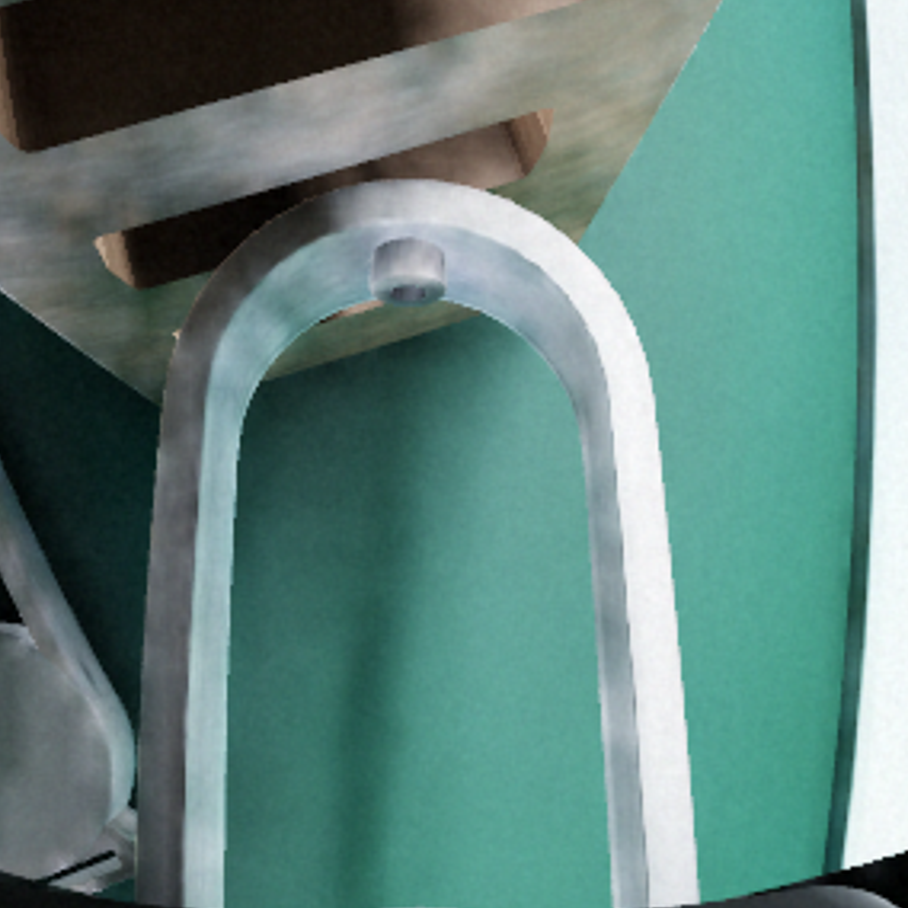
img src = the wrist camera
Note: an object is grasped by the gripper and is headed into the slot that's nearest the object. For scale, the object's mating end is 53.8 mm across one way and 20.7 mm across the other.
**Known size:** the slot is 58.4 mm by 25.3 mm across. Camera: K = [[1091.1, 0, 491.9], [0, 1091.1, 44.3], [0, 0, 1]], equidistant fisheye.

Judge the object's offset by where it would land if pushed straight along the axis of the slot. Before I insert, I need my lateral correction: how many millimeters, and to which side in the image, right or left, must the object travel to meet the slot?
9 mm, left
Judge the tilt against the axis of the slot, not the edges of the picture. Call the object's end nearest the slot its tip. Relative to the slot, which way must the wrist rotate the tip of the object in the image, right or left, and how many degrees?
Left, 17.2 degrees
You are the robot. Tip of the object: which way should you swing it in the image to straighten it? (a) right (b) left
b
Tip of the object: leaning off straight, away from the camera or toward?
Away
